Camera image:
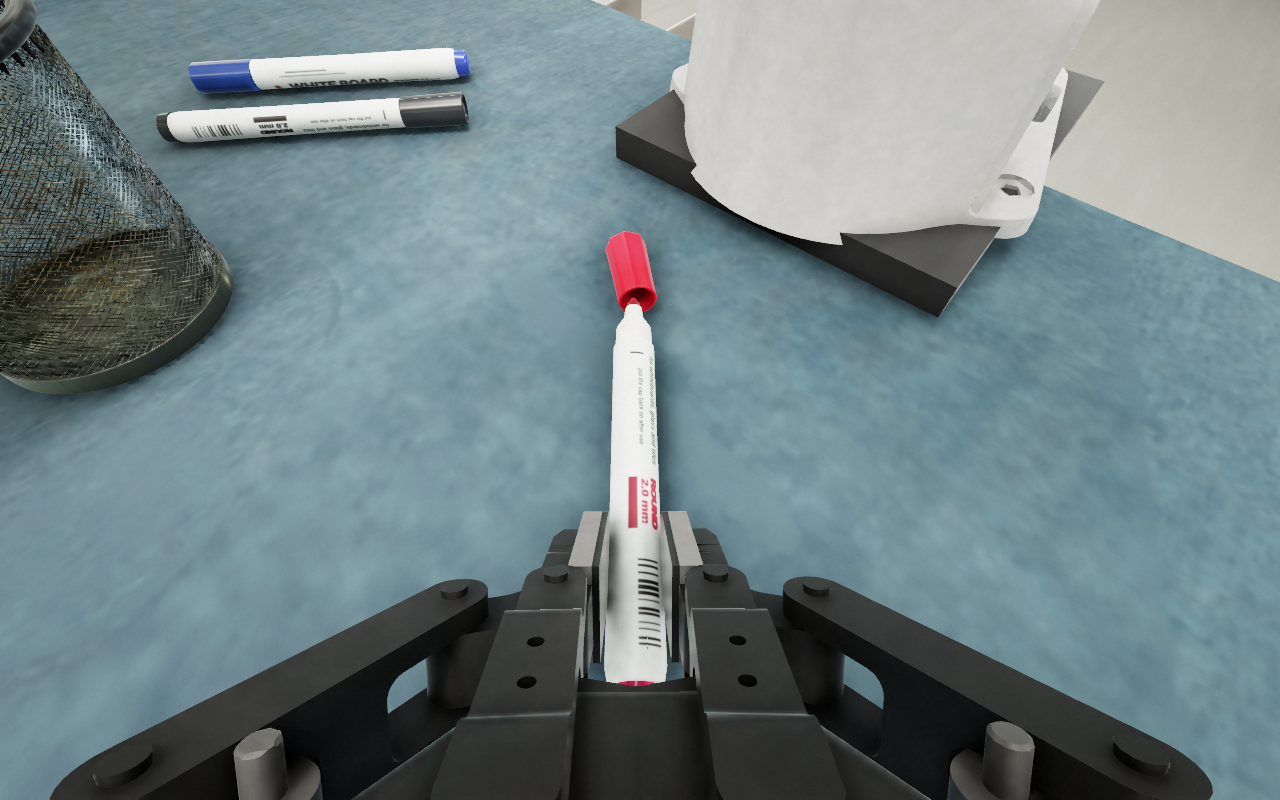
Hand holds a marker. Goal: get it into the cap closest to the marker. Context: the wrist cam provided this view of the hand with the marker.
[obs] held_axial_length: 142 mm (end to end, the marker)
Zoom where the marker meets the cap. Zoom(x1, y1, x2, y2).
zoom(560, 260, 660, 360)
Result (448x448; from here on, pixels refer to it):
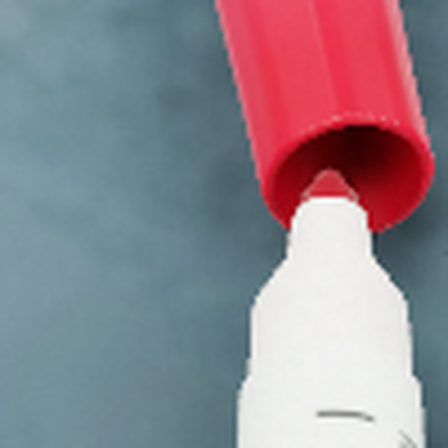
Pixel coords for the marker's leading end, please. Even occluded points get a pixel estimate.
x=329, y=176
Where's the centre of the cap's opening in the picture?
x=348, y=181
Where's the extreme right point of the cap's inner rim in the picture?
x=423, y=164
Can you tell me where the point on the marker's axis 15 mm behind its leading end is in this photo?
x=330, y=300
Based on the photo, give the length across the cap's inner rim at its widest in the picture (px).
153
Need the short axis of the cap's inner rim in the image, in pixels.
107
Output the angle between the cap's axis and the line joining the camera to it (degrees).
46.4
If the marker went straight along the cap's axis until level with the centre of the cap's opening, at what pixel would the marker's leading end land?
x=326, y=164
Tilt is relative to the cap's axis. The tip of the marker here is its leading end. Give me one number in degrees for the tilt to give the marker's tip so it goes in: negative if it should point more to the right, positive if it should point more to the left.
+8.4°
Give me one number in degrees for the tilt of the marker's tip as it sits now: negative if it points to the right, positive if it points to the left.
-8.4°
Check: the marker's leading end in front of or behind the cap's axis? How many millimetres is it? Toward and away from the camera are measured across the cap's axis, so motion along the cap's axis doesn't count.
3 mm in front
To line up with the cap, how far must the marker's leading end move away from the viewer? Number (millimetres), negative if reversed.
3
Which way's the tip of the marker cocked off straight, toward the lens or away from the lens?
Away
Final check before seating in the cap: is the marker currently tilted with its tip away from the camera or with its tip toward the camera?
It is tilted with its tip 4.3° away from the camera.
